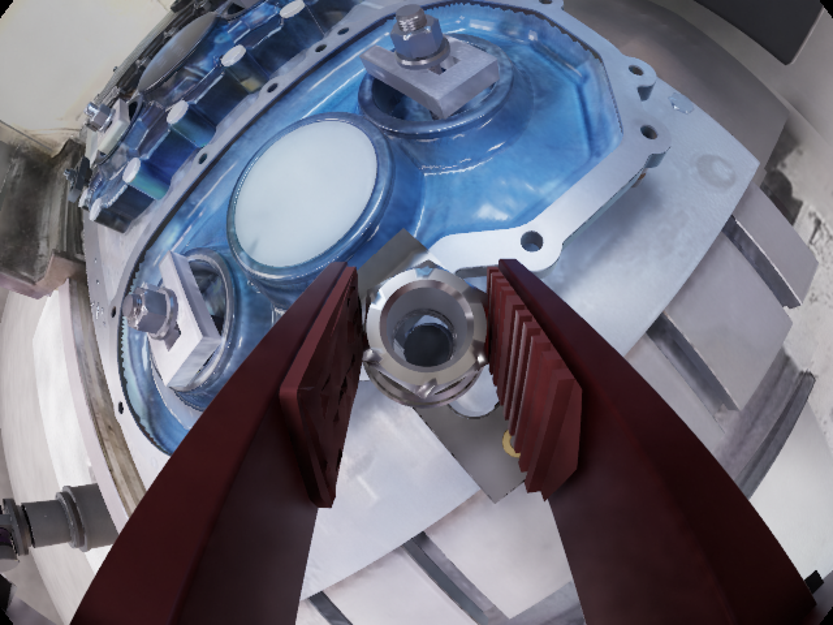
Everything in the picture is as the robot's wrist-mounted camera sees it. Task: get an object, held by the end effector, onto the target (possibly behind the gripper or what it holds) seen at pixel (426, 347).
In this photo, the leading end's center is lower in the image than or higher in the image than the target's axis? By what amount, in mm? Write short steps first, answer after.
Leading end at (423, 344), target at (426, 347)
Gap along the axis ≈ 5.8 mm
Pushed straight on, it lands at (428, 346)
Its miss has a component of 1.0 px up in the image
Scale that way ≈ 3.7 px/mm
Offset = 1.0 / 3.7 = 0.3 mm
=> higher, 0.3 mm
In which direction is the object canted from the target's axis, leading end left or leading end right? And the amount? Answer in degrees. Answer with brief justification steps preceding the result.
Leading end at (423, 344)
20 mm back along its center line: (426, 329)
If it were straight, that would be at (400, 333)
The difference has a component of 24.9 px right
At about 4.9 px/mm, that's 24.9 / 4.9 = 5.1 mm
Its back end leans asin(5.1 / 20) = 15° that way, so its leading end points left
=> left, 15°
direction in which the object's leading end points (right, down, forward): [0.00, 0.23, 0.97]
